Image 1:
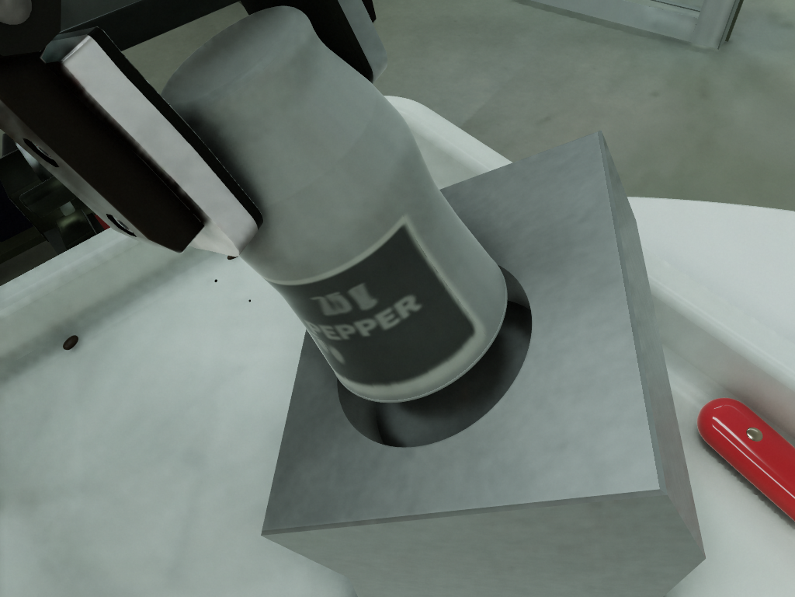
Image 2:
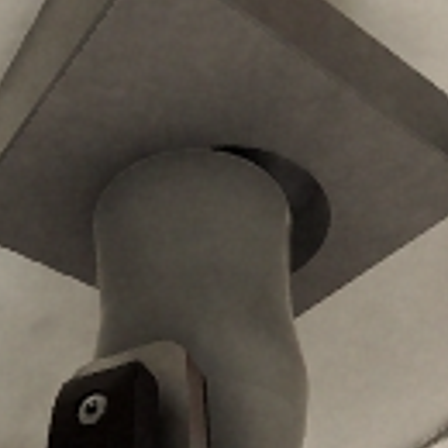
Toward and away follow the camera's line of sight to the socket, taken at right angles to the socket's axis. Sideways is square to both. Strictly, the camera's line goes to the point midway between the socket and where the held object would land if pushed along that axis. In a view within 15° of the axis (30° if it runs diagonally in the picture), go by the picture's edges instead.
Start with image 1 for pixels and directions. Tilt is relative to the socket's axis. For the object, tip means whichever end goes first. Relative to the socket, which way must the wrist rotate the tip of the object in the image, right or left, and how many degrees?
Right, 4 degrees
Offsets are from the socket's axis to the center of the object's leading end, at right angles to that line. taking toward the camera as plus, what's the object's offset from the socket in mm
-7 mm
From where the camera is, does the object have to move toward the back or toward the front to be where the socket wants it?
front
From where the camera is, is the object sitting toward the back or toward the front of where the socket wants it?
back
